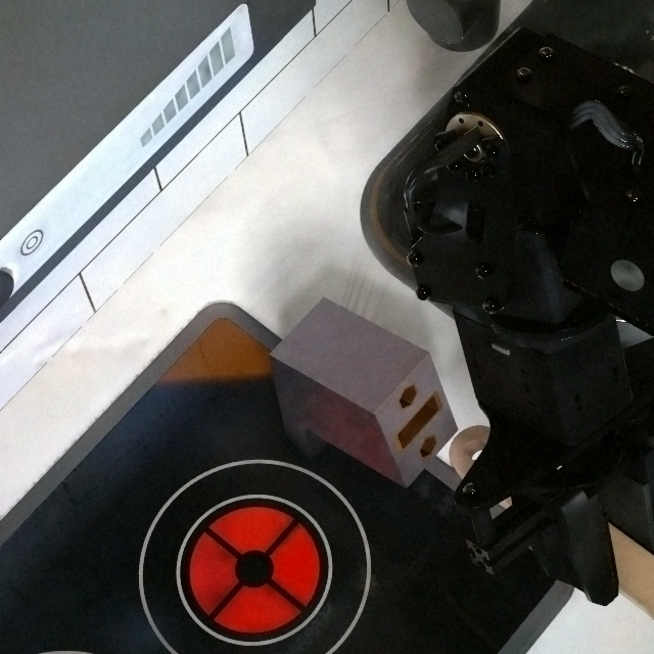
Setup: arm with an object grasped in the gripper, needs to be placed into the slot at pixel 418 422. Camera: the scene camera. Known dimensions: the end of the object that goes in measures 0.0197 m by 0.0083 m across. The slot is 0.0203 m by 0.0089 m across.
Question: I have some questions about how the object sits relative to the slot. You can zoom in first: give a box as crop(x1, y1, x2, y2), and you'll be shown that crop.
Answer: crop(360, 370, 480, 490)
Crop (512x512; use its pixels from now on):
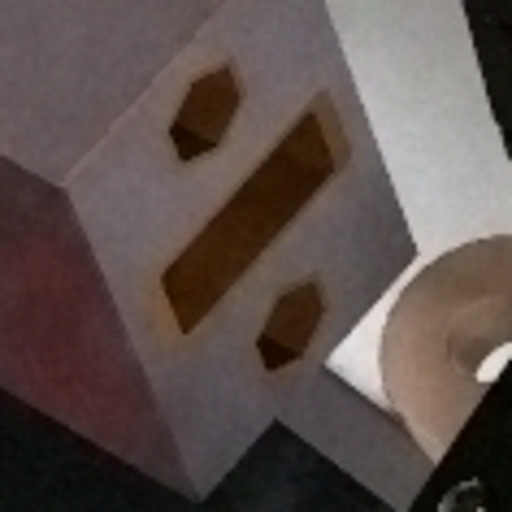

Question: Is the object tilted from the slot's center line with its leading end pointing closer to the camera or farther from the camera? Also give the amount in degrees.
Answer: Farther, 2°

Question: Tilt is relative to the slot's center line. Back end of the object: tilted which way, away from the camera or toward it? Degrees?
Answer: Toward the camera, 2°

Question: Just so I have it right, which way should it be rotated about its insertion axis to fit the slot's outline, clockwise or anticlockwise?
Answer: Clockwise

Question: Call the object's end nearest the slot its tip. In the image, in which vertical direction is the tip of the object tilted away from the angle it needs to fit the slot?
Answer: Up

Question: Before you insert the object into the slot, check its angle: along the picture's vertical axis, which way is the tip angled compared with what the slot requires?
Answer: Up

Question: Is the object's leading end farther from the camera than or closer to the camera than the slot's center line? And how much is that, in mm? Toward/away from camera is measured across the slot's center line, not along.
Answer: Farther, 7.4 mm

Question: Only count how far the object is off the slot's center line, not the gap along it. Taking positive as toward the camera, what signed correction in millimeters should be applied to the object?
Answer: +7.4 mm
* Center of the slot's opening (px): (248, 222)
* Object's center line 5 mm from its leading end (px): (465, 330)
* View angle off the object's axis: 58°
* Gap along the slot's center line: 14.1 mm
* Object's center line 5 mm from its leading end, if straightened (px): (470, 324)
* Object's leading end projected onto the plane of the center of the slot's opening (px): (297, 228)
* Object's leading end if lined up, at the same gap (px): (375, 294)
